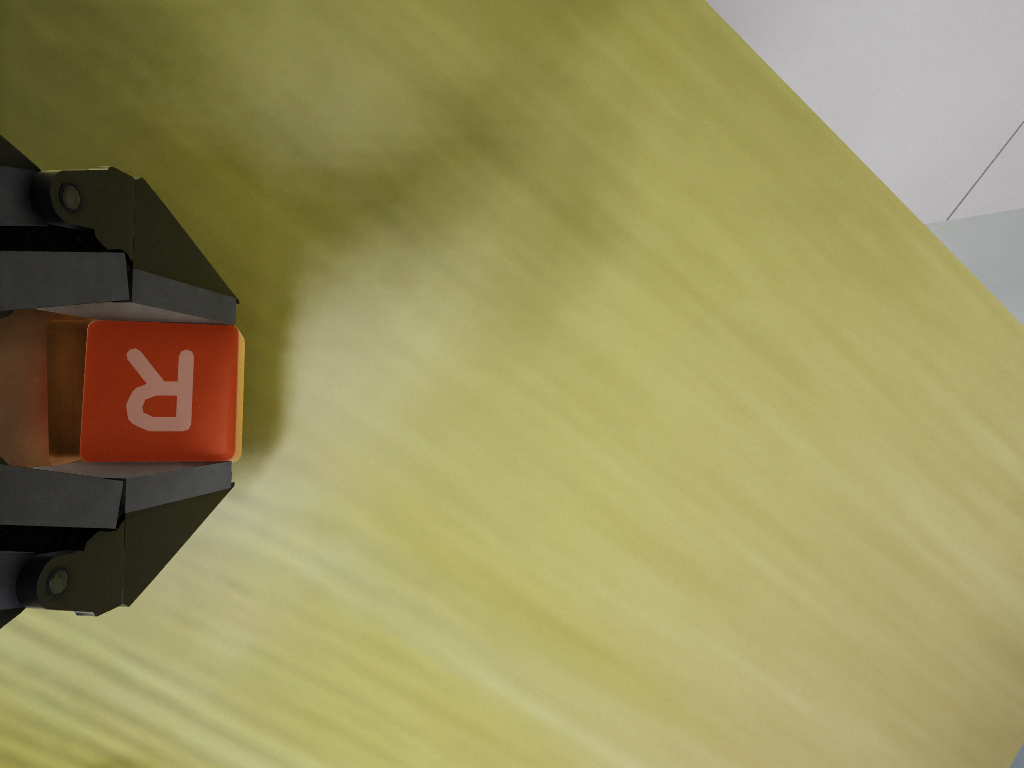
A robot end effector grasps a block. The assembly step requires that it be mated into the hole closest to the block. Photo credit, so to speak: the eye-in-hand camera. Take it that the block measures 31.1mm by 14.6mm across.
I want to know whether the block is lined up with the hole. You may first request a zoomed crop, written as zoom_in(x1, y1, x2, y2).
zoom_in(10, 270, 320, 580)
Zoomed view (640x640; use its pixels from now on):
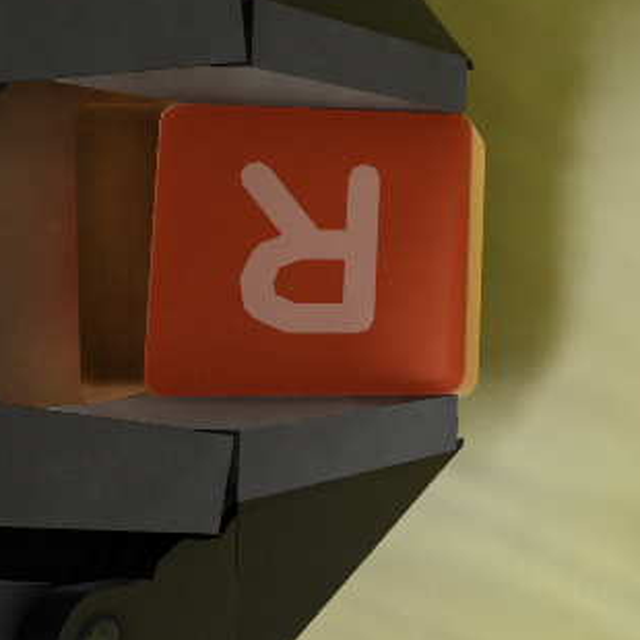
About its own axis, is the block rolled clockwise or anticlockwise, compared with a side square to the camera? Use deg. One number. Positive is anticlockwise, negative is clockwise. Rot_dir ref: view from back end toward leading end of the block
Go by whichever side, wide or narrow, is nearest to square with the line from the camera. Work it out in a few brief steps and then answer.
Across its leading end, its midline runs from x=159, y=398 to x=177, y=114
Square to the camera, that would run from x=165, y=398 to x=171, y=112
So it's rolled about 7° clockwise
Answer: -7
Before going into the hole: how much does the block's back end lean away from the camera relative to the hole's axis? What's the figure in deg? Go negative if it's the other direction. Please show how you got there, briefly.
If it were straight, the block would be seen about 59° from end-on
It's seen about 73° from end-on
Its back end leans 73 - 59 = 14° further from the camera, so its leading end points nearer to the camera
Answer: 14
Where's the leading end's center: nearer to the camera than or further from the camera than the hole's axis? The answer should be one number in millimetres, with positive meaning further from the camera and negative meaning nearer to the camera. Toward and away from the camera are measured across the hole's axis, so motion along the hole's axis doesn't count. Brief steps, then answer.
Leading end at x=168, y=254, hole at x=125, y=250
Gap along the axis ≈ 6.8 mm
Pushed straight in, it lands at x=106, y=253
Its miss has a component of 19.6 px nearer to the camera
Scale that way ≈ 5.92 px/mm
Offset = 19.6 / 5.92 = 3.3 mm
Answer: -3.3
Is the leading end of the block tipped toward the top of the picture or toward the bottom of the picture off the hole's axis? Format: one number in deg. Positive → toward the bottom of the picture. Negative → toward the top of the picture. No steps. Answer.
1
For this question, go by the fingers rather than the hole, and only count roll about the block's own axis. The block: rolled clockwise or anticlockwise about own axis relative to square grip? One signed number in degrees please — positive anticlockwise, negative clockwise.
-7
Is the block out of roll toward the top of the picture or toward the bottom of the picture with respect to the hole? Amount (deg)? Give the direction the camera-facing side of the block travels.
Up, 13°
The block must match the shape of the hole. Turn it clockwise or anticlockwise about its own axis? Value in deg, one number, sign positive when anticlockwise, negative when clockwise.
13
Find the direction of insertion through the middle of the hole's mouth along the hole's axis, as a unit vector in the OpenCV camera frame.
[-1.00, -0.03, 0.01]
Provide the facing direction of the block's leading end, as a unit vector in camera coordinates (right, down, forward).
[-0.97, -0.01, -0.24]
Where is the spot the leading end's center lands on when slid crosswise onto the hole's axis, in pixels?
x=187, y=252
